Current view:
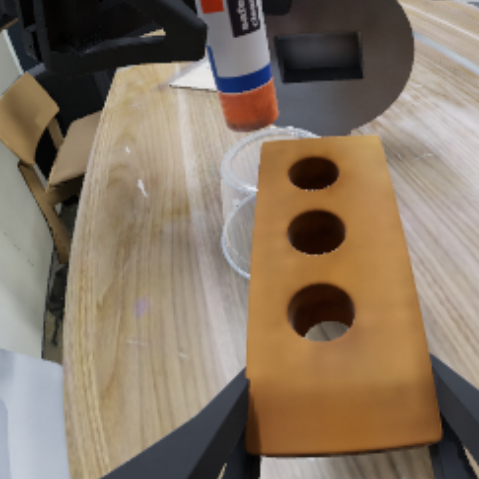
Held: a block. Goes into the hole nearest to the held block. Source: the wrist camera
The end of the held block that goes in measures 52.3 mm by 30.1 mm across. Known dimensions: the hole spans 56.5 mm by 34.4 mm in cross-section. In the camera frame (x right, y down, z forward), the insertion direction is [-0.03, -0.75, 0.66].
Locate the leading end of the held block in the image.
(324, 162)

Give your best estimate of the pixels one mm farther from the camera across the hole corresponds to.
1.4

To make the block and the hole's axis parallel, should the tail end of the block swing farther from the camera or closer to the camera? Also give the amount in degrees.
Closer, 4.4 deg

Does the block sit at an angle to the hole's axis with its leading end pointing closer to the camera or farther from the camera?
Closer

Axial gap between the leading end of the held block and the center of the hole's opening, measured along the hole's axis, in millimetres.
Unclear at this size: about 90 to 116 mm. A closer look would settle it.

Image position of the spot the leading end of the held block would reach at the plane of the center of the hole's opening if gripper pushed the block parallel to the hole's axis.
(320, 75)

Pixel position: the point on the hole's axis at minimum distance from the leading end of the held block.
(323, 137)

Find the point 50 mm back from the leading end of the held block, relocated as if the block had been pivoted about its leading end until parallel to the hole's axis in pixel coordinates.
(327, 249)

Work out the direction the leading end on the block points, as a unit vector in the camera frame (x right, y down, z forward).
[-0.05, -0.80, 0.60]

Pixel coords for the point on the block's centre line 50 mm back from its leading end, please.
(330, 256)

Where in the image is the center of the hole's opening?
(319, 57)

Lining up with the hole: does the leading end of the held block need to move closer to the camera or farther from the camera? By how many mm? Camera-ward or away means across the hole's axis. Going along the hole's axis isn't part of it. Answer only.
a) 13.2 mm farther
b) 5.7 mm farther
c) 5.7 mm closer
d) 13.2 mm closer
d

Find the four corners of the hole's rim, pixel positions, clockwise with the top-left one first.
(272, 36), (363, 31), (363, 79), (279, 84)

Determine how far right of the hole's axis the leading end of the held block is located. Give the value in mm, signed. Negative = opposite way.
0.1
